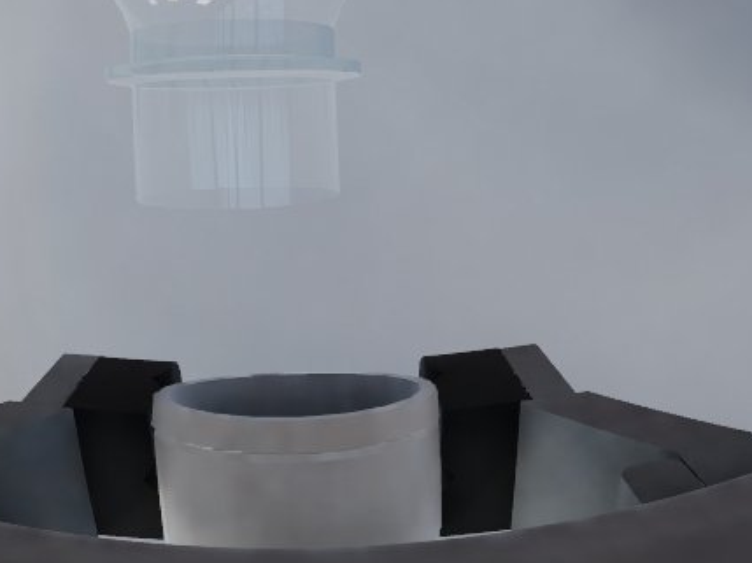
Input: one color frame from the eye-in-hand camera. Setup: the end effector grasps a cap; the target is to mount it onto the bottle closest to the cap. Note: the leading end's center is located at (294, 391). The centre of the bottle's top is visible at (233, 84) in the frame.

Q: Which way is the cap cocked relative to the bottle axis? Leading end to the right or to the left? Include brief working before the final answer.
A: Leading end at (294, 391)
10 mm back along its center line: (299, 475)
If it were straight, that would be at (300, 468)
The difference has a component of 2.4 px to the left
At about 8.99 px/mm, that's 2.4 / 8.99 = 0.3 mm
Its rear end leans asin(0.3 / 10) = 2° that way, so its leading end points to the right
So: right
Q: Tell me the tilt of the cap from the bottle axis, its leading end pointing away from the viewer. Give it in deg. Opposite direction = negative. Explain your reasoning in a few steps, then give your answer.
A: Leading end at (294, 391)
10 mm back along its center line: (299, 475)
If it were straight, that would be at (300, 468)
The difference has a component of 8.7 px toward the viewer
At about 4.09 px/mm, that's 8.7 / 4.09 = 2.1 mm
Its rear end leans asin(2.1 / 10) = 12° that way, so its leading end points away from the viewer
So: 12
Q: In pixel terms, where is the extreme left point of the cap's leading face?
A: (152, 392)
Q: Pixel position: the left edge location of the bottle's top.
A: (108, 87)
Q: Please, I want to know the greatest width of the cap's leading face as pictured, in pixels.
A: 287 px
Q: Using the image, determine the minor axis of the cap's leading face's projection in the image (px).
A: 49 px
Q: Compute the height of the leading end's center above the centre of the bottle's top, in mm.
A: 35.2 mm
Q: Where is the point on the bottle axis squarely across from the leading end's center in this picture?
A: (247, 349)
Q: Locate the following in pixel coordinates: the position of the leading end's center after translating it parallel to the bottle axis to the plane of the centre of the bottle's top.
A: (278, 74)
